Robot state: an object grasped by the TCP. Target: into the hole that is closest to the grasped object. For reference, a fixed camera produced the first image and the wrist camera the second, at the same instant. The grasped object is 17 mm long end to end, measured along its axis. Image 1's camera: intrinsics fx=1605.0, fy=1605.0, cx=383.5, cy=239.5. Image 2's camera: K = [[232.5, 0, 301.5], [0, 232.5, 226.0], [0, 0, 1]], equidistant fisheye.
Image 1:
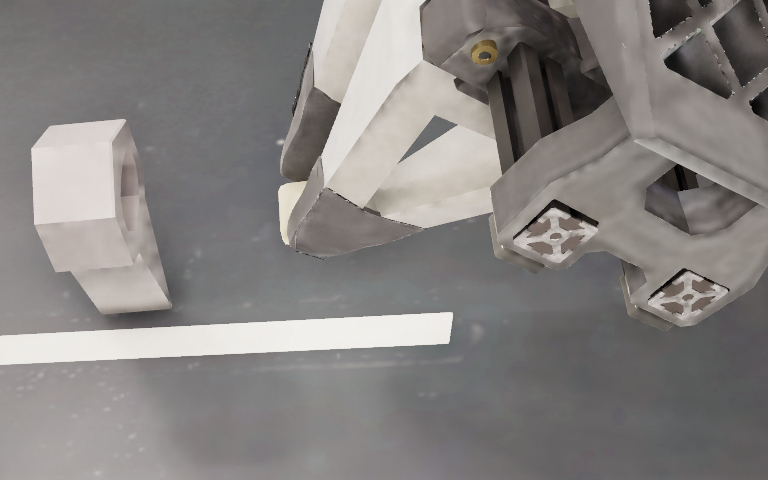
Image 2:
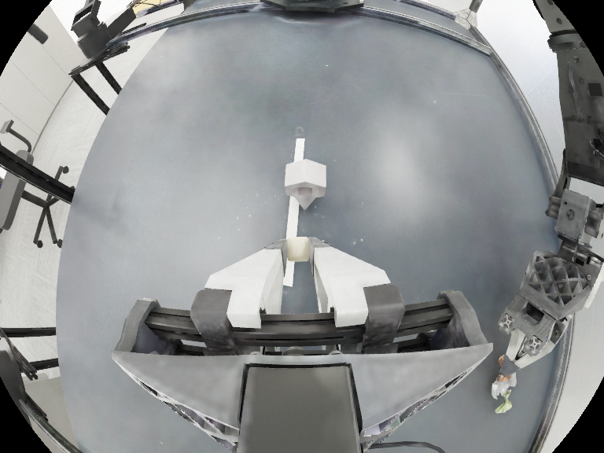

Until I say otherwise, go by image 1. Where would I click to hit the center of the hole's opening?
(130, 191)
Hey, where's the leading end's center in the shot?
(280, 215)
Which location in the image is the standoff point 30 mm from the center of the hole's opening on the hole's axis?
(263, 179)
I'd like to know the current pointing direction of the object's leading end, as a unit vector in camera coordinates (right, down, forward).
[-0.99, 0.13, 0.03]
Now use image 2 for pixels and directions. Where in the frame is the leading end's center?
(297, 237)
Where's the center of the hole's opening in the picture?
(305, 191)
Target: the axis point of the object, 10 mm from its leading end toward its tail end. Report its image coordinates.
(298, 251)
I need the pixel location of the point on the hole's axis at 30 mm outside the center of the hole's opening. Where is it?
(303, 231)
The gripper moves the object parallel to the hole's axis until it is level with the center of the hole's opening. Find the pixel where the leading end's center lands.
(299, 195)
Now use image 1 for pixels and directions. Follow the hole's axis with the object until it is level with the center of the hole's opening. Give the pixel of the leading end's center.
(136, 228)
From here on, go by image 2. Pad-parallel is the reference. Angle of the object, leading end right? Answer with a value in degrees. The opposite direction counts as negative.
0.1
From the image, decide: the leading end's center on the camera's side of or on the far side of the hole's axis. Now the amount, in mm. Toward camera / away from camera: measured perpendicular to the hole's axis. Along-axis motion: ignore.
7.9 mm to the far side
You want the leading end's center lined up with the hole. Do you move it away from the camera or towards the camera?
towards
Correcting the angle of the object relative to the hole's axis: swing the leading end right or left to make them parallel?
right
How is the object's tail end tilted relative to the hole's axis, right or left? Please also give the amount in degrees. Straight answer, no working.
3.7° right
